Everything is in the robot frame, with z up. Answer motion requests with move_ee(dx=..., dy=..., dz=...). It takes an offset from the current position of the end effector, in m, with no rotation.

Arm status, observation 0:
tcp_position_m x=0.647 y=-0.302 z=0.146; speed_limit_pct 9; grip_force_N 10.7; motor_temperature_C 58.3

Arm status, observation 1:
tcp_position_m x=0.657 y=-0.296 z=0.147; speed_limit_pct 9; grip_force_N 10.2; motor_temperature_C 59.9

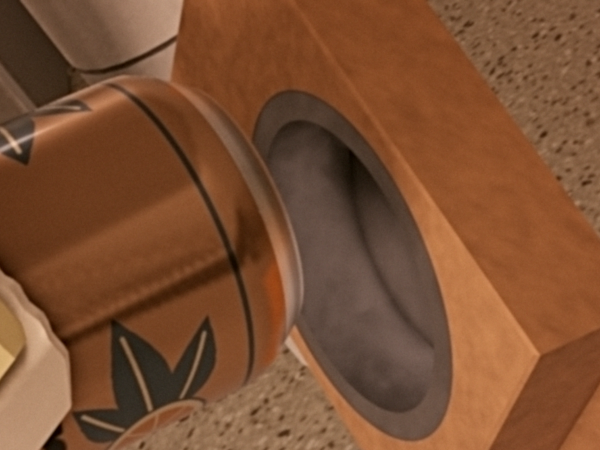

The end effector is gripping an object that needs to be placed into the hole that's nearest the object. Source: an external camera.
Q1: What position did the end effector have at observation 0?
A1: x=0.647 y=-0.302 z=0.146
